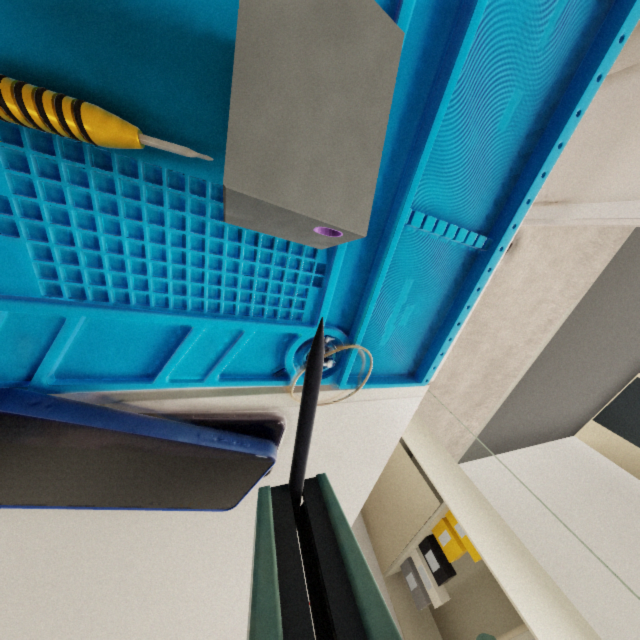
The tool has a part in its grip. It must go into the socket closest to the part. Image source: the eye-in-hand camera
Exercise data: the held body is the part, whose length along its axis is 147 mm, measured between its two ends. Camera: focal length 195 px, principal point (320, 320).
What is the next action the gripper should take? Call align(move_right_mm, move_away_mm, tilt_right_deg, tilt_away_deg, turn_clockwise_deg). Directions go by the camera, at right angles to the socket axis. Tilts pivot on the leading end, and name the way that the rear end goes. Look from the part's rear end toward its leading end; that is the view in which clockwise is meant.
align(-2.8, 1.8, -1, -4, 0)
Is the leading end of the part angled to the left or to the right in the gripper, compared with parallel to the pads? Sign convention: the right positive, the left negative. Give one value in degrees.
0
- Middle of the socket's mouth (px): (328, 232)
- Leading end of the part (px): (322, 317)
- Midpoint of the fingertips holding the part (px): (292, 506)
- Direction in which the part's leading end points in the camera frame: [0.15, -0.97, -0.21]
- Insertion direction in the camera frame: [0.16, -0.98, -0.14]
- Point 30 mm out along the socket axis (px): (313, 320)
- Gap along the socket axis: 28.1 mm
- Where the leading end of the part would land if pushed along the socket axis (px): (336, 232)
